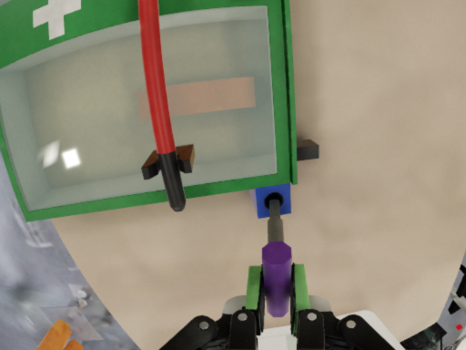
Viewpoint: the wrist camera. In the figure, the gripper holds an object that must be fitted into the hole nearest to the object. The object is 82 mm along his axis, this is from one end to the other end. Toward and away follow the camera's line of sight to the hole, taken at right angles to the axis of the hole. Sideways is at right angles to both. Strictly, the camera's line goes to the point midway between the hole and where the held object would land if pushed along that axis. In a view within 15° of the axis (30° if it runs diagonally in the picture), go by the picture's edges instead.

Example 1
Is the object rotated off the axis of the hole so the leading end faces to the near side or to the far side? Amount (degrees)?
Near side, 10°
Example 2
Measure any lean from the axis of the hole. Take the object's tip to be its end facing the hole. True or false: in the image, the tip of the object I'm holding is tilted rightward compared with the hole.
True
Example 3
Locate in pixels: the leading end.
x=274, y=202
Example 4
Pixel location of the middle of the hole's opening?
x=273, y=201
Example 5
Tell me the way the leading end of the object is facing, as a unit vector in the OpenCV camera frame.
[-0.01, -0.64, 0.77]
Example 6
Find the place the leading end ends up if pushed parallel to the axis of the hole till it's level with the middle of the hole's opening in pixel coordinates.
x=273, y=201
